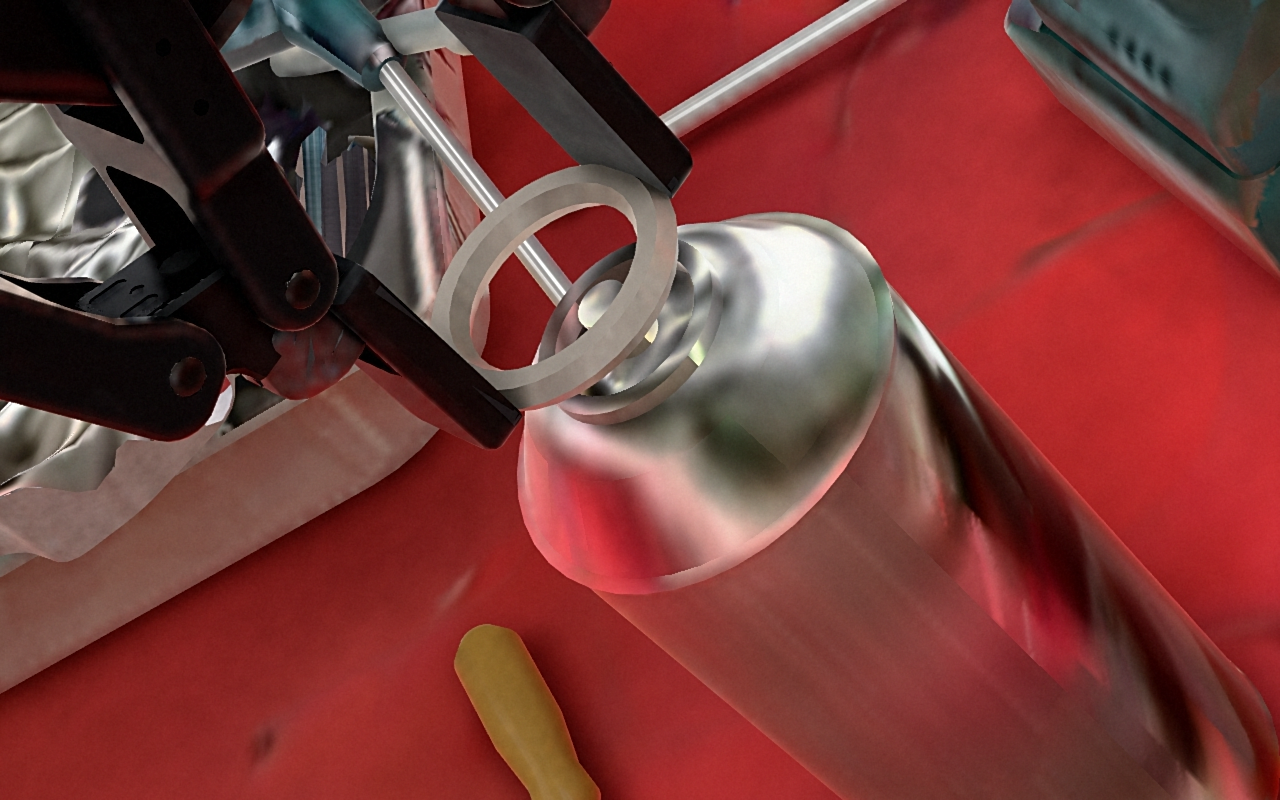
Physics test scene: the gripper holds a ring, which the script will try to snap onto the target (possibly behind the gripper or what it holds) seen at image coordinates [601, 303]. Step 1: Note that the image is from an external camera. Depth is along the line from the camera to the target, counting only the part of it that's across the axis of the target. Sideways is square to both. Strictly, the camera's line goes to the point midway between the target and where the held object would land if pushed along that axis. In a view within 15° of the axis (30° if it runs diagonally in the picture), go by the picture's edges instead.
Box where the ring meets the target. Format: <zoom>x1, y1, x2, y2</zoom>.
<zoom>360, 110, 740, 490</zoom>
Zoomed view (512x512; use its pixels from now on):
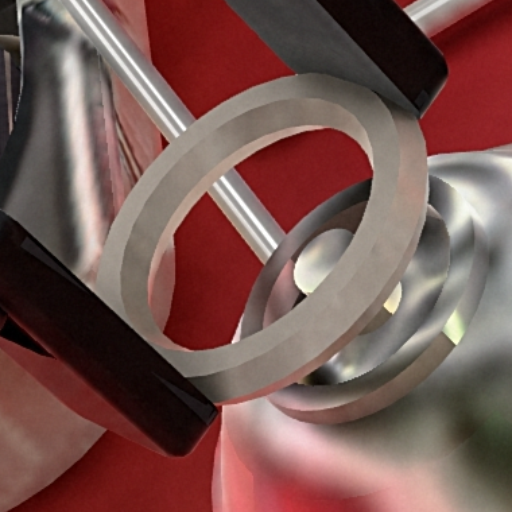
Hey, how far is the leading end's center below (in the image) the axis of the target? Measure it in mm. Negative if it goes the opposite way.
3.1
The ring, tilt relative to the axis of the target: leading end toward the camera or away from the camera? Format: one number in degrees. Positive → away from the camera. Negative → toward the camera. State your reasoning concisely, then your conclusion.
If it were straight, the ring would be seen about 52° from end-on
It's seen about 52° from end-on
Its tail end leans 52 - 52 = 0°
Answer: 0
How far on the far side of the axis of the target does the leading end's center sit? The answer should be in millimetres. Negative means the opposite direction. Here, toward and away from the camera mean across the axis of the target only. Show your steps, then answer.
Leading end at (274, 252), target at (325, 260)
Gap along the axis ≈ 3.8 mm
Pushed straight on, it lands at (295, 271)
Its miss has a component of 14.1 px away from the camera
Scale that way ≈ 5.95 px/mm
Offset = 14.1 / 5.95 = 2.4 mm
Answer: 2.4
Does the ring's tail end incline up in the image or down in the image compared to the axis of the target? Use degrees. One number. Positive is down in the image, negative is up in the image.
-1
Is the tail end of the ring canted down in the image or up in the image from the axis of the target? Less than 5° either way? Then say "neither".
neither
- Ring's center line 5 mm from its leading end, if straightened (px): (246, 226)
